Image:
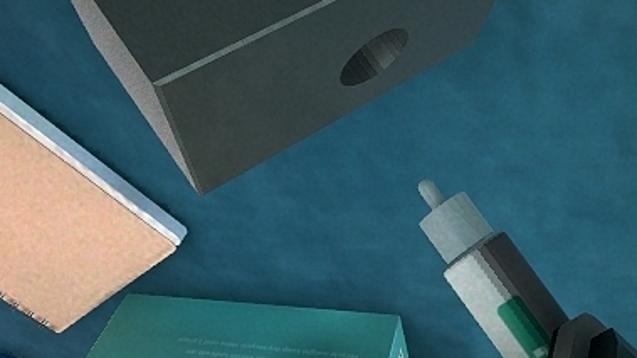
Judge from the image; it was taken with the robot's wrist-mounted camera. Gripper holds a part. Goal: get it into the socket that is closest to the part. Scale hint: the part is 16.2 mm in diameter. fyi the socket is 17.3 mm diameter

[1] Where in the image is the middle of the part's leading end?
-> [421, 180]
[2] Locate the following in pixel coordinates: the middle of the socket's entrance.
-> [374, 58]
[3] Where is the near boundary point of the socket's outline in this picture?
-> [365, 43]
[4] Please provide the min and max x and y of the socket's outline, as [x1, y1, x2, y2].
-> [339, 27, 408, 86]
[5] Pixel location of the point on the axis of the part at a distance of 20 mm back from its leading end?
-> [475, 254]
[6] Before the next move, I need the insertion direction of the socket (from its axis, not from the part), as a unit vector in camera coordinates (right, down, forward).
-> [-0.58, -0.81, 0.06]
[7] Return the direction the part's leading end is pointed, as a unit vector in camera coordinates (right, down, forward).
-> [-0.58, -0.81, 0.07]
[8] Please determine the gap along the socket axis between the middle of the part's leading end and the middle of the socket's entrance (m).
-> 0.025
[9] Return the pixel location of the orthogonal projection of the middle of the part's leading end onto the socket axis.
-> [445, 155]
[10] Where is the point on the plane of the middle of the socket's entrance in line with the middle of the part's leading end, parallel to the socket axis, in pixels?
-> [355, 89]
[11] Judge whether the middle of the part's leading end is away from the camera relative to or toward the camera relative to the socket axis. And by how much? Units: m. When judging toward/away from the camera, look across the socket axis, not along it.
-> 0.008 m away
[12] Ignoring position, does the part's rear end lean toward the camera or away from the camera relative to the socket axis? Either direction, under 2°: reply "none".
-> none
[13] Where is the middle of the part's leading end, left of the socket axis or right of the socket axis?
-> left
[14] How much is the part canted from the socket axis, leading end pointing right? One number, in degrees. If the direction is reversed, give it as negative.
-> 0
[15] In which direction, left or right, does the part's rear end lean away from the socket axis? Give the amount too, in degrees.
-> 0°
